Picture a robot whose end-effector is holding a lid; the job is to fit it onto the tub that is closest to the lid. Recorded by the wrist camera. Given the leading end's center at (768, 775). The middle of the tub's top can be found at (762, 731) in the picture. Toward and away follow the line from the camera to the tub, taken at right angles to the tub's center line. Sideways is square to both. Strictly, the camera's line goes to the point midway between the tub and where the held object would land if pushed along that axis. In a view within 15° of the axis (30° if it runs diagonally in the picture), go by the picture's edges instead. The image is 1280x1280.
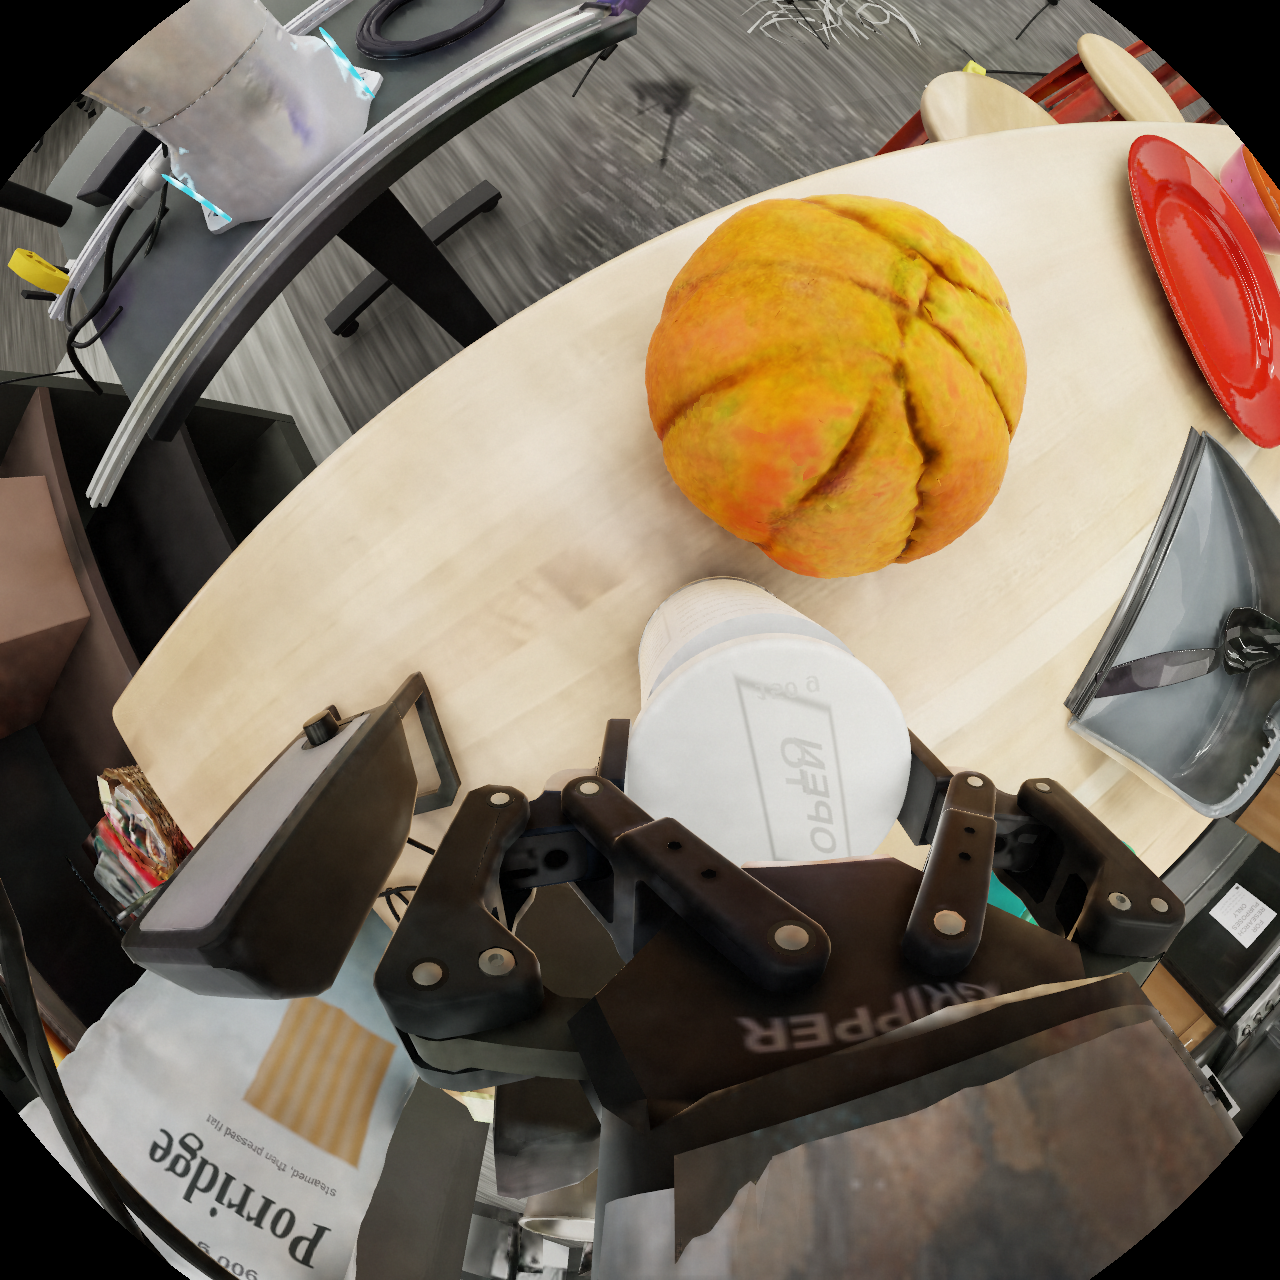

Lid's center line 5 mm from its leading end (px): (771, 782)
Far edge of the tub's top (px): (805, 818)
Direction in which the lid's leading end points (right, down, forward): [0.03, -0.17, 0.98]
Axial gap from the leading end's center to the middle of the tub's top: 20 mm
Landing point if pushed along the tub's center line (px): (754, 745)
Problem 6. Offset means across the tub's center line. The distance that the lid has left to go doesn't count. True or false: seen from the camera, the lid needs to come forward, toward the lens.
True
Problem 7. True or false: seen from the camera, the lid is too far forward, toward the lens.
False
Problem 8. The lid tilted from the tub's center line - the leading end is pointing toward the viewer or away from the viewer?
Away
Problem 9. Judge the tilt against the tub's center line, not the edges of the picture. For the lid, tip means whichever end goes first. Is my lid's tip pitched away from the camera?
Yes.
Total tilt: 3 degrees
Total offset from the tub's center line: 5 mm
